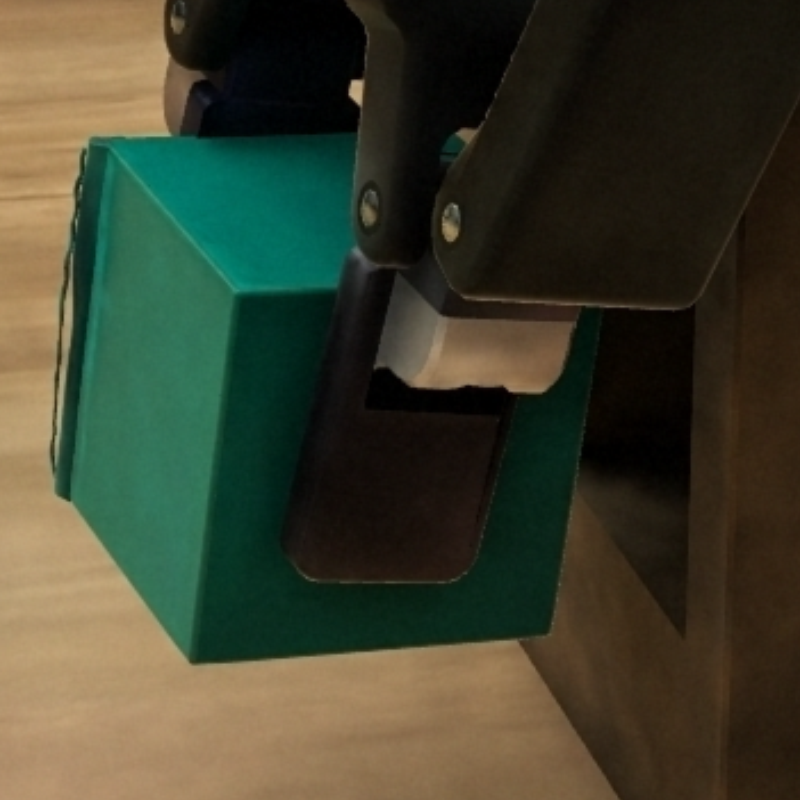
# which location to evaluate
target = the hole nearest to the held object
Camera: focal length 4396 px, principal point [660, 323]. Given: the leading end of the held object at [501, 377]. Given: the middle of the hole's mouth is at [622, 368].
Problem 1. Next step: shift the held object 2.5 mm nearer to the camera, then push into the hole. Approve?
No. Tilt the held object's rear end 4.0 deg toward the bottom of the picture and 9.0 deg further from the camera, pivoting on its leading end. Then make that move, and push it straight in.

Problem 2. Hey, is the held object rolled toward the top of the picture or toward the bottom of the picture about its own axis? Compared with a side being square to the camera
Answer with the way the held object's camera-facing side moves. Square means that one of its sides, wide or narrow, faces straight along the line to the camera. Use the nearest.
down

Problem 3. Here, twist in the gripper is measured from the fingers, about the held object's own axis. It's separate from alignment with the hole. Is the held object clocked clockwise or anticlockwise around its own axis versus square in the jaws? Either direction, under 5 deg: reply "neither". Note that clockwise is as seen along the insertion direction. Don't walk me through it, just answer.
neither

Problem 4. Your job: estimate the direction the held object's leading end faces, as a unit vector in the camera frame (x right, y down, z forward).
[0.89, -0.04, 0.45]

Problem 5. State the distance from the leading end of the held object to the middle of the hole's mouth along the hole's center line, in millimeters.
13.9 mm

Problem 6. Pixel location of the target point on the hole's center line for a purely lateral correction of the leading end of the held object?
[508, 383]

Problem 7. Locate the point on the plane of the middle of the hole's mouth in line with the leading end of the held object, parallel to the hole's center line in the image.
[615, 362]

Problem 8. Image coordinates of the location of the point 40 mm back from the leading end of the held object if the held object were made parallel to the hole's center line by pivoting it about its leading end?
[163, 421]
